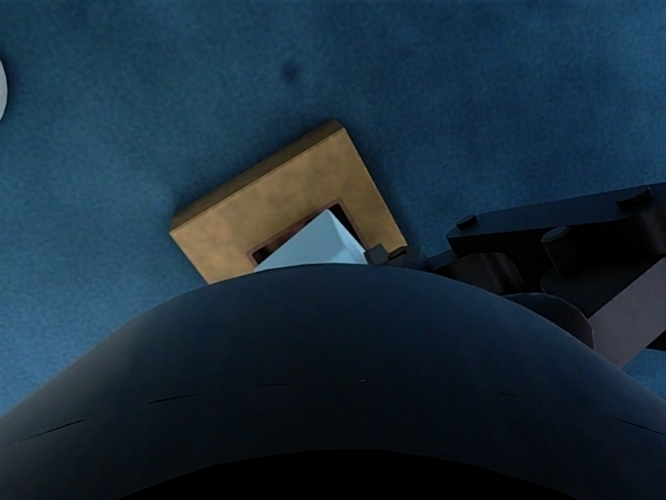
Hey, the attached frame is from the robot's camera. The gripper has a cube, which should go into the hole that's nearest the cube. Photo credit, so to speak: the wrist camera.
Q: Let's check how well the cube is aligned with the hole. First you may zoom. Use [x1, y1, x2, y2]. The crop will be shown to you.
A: [150, 160, 420, 430]
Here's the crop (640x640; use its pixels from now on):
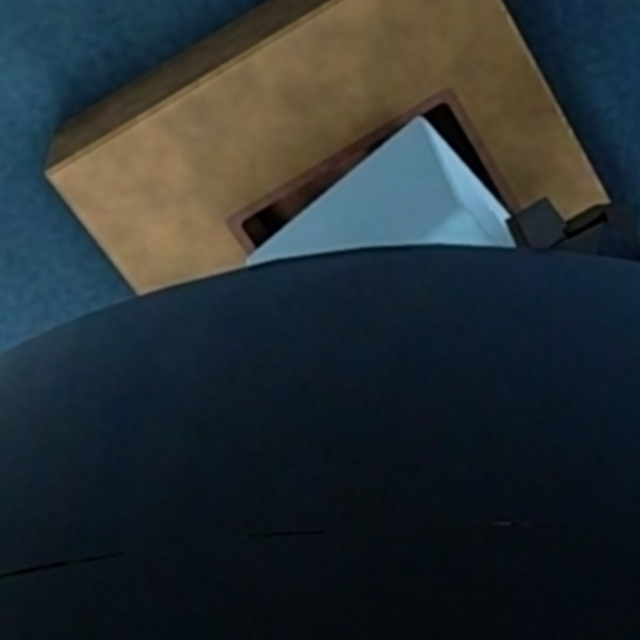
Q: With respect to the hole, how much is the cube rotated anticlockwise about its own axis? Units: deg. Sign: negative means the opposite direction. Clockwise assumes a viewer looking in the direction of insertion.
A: 10
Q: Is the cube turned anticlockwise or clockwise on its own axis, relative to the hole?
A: Anticlockwise
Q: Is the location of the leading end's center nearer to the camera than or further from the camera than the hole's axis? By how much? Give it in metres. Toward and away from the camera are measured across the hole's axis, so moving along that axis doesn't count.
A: 0.0001 m nearer
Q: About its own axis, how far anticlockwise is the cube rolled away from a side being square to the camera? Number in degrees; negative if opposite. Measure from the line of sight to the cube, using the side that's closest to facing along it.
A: 23
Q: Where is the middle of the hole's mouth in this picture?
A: (400,252)
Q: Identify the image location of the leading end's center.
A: (403,262)
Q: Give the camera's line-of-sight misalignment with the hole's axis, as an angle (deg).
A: 27
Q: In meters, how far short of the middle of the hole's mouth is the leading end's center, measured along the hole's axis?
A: 0.0038 m
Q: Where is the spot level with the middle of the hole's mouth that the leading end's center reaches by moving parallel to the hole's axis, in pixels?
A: (399,252)
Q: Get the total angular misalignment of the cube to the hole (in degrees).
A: 1
